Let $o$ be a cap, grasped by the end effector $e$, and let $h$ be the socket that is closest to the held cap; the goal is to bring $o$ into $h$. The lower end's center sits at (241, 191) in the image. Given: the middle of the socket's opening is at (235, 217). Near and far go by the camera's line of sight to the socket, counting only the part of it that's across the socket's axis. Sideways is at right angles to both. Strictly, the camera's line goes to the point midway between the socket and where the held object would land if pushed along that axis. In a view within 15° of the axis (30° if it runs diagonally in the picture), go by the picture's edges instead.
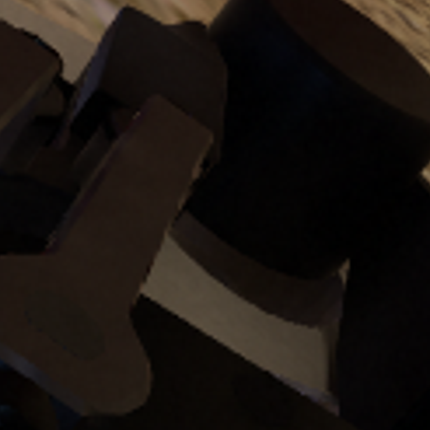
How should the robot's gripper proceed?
Swing the cap's upper end 4° to the right, pivoting on its lower end. Move the cap 1.8 mm nearer to the camera. Then guide it straight in.

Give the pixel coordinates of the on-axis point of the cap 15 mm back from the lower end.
(312, 101)

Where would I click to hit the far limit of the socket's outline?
(269, 179)

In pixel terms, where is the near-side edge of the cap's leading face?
(206, 229)

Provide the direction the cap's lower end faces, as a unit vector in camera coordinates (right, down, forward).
[-0.56, 0.74, 0.37]

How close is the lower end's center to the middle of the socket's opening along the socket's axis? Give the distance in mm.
2.3 mm

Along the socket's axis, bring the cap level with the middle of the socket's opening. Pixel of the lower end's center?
(229, 204)

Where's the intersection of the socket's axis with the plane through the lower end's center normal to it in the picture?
(247, 204)
